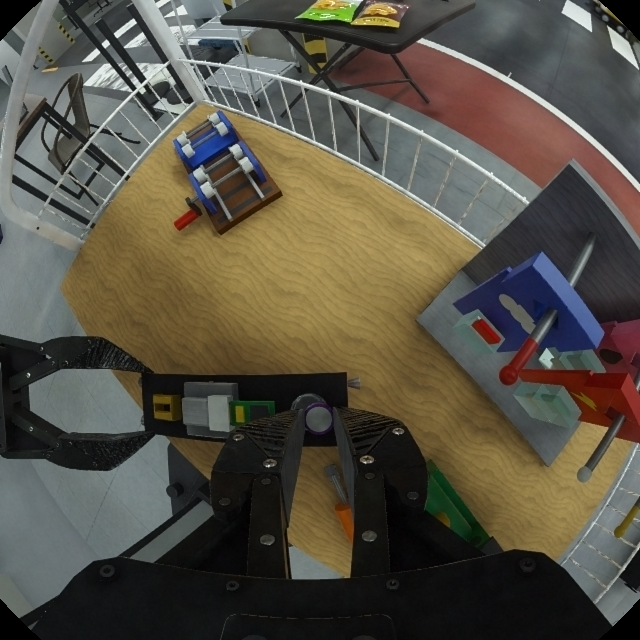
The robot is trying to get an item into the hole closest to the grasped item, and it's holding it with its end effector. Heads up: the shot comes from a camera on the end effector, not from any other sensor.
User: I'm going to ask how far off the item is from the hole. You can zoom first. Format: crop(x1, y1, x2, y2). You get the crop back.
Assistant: crop(270, 330, 380, 440)
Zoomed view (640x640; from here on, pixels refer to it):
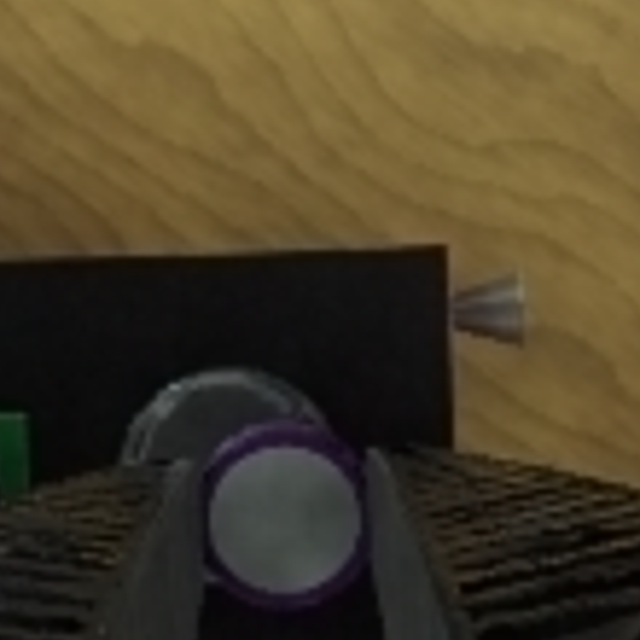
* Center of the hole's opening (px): (225, 480)
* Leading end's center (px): (285, 505)
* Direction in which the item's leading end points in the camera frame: [0.01, 0.19, 0.98]
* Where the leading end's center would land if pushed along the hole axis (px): (288, 500)
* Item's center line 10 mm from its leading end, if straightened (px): (273, 524)
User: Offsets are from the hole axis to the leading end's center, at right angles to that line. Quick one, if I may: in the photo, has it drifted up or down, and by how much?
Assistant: Down, 2 mm
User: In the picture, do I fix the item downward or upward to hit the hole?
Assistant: Fix it upward in the picture.
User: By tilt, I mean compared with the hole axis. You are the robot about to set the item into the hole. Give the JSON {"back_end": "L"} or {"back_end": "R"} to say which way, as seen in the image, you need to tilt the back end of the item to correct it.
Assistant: {"back_end": "L"}
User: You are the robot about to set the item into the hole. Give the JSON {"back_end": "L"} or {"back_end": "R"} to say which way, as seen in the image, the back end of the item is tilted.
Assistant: {"back_end": "R"}
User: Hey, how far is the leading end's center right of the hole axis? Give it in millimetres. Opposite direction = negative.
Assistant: 7
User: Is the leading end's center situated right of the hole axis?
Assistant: Yes
